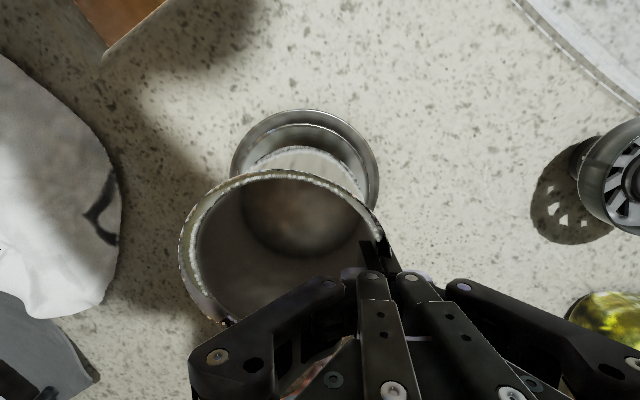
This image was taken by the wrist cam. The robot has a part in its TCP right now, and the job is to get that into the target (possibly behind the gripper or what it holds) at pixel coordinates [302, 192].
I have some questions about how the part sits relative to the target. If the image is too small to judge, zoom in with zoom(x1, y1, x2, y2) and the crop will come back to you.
zoom(210, 70, 450, 310)
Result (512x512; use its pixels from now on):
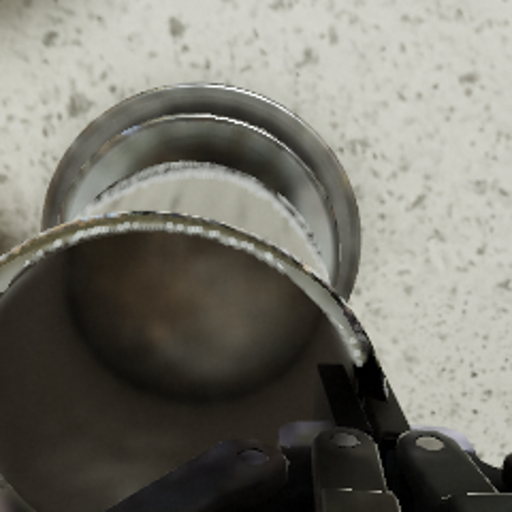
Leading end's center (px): (194, 289)
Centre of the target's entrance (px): (197, 260)
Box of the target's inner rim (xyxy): [61, 120, 334, 382]
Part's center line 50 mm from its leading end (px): (175, 363)
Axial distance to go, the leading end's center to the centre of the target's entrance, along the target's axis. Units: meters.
Can't tell exactly from this far: roughly 0.0120 to 0.0390 m. A closer look would help.
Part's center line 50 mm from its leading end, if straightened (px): (181, 353)
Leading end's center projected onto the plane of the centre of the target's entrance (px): (199, 259)
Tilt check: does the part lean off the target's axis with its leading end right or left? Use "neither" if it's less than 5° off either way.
neither
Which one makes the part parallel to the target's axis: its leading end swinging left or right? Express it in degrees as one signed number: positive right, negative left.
-1
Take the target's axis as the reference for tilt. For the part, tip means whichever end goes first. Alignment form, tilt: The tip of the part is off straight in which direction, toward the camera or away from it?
The tip is off straight by 4° toward the camera.
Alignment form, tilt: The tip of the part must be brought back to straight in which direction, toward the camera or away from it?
The tip must be brought back 4° away from the camera.
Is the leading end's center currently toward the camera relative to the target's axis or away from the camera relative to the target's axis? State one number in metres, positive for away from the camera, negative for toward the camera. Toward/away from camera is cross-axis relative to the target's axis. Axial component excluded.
-0.0006
